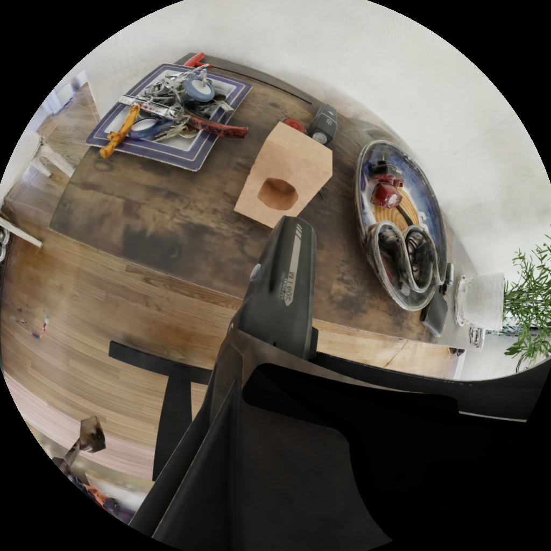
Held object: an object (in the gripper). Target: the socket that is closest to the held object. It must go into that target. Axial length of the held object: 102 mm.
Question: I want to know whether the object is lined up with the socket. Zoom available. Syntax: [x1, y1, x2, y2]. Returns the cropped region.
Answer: [160, 110, 420, 370]
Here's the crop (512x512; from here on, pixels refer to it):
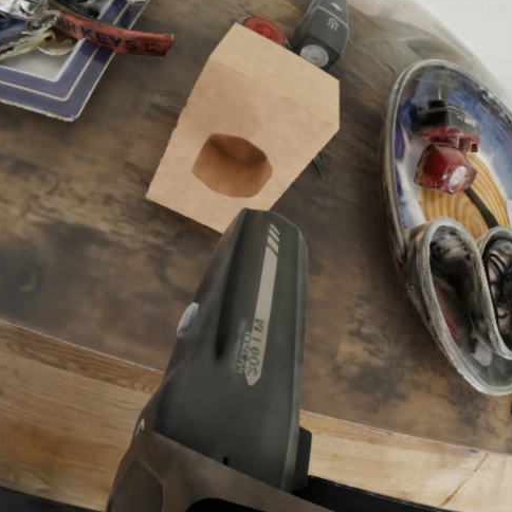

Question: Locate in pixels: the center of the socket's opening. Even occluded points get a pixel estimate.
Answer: (230, 167)

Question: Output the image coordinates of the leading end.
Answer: (260, 240)

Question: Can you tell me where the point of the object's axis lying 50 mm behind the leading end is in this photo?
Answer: (232, 376)

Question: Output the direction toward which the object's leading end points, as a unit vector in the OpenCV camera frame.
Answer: [0.19, -0.80, 0.57]

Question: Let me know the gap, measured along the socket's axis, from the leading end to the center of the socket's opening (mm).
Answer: 38.0 mm

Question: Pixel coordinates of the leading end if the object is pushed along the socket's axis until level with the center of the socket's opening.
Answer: (276, 170)

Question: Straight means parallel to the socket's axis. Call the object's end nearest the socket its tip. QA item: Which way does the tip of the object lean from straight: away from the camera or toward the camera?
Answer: The tip leans 6° away from the camera.

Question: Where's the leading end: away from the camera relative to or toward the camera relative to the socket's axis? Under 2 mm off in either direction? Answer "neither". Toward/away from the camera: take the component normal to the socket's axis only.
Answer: Toward
